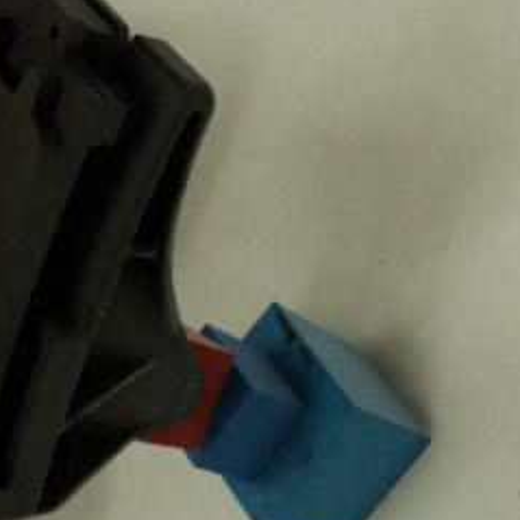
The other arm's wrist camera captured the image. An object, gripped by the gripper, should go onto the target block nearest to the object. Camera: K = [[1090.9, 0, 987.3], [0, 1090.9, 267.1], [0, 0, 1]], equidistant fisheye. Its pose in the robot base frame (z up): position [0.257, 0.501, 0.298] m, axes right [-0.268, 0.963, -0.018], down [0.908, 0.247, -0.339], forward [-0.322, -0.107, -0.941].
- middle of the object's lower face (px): [182, 381]
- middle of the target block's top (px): [198, 393]
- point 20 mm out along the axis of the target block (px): [153, 374]
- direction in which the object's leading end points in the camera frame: [-0.11, 0.23, 0.97]
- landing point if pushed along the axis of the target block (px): [192, 386]
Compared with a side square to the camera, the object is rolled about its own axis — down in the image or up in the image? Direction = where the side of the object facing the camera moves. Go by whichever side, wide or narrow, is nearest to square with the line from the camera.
down
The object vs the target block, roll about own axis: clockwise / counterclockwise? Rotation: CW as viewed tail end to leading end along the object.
counterclockwise
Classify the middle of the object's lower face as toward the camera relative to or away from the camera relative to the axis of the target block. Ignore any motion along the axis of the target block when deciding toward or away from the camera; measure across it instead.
away
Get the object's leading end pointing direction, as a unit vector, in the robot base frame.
[-0.08, -0.16, -0.98]
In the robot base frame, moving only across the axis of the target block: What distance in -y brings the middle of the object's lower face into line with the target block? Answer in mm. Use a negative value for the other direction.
-3.2
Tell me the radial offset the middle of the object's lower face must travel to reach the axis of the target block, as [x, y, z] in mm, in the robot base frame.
[1.2, 3.2, 0.0]
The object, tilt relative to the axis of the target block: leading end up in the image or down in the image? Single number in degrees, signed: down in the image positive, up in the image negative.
-5
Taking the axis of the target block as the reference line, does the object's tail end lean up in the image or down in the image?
down
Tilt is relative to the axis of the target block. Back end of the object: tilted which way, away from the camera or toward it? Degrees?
Toward the camera, 9°
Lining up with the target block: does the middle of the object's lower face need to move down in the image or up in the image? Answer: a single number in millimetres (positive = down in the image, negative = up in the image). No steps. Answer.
1.3
